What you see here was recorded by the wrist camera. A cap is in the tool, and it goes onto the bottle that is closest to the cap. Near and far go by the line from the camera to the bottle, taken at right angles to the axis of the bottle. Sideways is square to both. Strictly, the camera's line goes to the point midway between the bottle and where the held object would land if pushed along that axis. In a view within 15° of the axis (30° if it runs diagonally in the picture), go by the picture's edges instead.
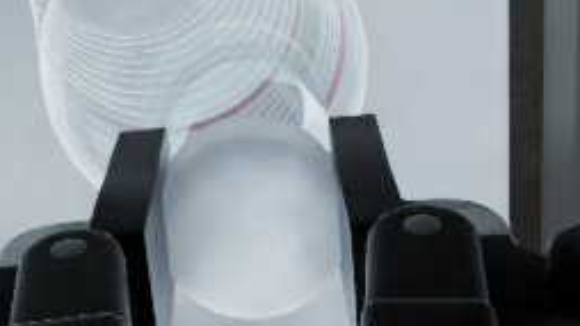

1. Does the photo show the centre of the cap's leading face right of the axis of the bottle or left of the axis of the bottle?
Left
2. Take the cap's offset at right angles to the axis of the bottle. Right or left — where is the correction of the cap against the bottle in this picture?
Right
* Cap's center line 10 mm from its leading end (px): (252, 228)
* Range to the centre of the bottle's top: 17.7 cm
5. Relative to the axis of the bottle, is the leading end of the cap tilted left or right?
Right
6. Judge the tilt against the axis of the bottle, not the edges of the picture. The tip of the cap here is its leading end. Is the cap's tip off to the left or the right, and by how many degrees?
The right, 8.8°
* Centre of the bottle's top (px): (244, 129)
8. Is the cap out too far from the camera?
Yes
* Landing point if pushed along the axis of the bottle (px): (230, 164)
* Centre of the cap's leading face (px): (252, 204)
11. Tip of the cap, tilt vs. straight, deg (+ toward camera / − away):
-10.8°
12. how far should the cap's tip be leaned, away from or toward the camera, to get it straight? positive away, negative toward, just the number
-10.8°
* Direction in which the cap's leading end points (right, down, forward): [0.03, -0.19, 0.98]
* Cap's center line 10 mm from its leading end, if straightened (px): (268, 233)
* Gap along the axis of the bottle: 16.1 mm
